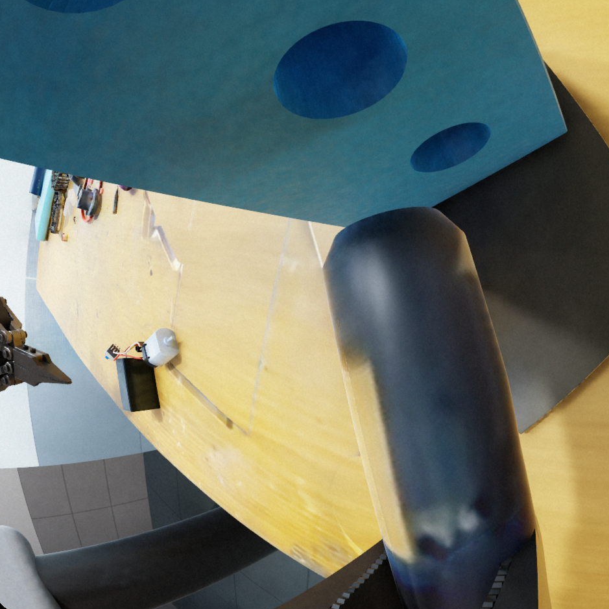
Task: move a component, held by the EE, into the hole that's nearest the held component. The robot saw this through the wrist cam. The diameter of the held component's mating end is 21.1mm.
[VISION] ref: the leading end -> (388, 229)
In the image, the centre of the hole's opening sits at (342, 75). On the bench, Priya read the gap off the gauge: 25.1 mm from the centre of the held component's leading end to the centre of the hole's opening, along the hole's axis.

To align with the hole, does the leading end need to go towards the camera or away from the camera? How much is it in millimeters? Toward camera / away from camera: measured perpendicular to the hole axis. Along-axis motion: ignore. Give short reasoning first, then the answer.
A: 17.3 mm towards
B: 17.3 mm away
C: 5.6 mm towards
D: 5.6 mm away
Leading end at (388, 229), hole at (342, 75)
Gap along the axis ≈ 25.1 mm
Pushed straight in, it lands at (342, 97)
Its miss has a component of 21.1 px away from the camera
Scale that way ≈ 3.78 px/mm
Offset = 21.1 / 3.78 = 5.6 mm
So: C
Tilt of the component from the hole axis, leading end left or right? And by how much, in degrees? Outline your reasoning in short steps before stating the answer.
Leading end at (388, 229)
50 mm back along its center line: (465, 553)
If it were straight, that would be at (493, 544)
The difference has a component of 29.4 px left
At about 7.2 px/mm, that's 29.4 / 7.2 = 4.1 mm
Its rear end leans asin(4.1 / 50) = 5° that way, so its leading end points right
So: 5° right
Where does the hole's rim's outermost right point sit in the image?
(408, 53)
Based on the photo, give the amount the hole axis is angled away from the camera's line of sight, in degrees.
48
